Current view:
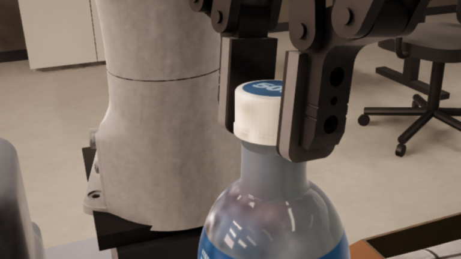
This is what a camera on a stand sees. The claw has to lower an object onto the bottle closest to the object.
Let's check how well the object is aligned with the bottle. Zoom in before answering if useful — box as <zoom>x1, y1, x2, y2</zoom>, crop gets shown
<zoom>180, 60, 320, 200</zoom>
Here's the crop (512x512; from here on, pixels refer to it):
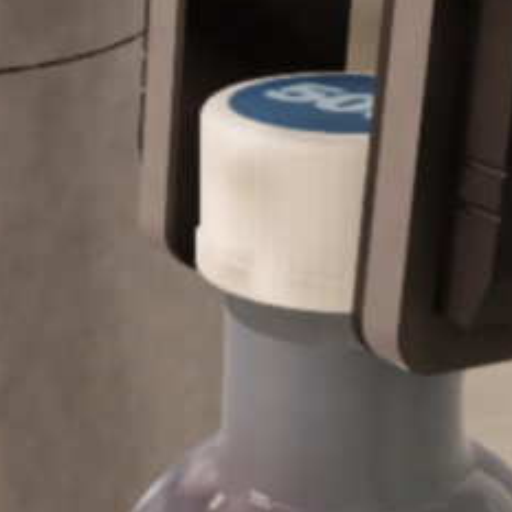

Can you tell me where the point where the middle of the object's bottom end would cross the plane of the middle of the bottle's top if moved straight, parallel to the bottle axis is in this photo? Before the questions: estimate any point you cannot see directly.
[346, 295]

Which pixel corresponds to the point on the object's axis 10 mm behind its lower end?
[348, 169]

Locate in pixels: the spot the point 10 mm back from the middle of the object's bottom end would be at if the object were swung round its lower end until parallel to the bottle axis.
[347, 172]

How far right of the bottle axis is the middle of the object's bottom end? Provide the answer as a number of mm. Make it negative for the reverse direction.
0.2

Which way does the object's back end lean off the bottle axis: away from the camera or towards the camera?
away

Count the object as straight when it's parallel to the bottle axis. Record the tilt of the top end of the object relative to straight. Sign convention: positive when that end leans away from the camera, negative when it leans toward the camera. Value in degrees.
4.6°

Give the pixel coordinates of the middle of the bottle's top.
[344, 296]

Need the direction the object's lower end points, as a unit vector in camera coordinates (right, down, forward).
[0.00, 0.95, 0.32]

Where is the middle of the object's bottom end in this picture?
[346, 262]

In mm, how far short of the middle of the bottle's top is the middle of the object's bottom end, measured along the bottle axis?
3.7 mm

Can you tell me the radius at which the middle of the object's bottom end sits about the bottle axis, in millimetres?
0.4
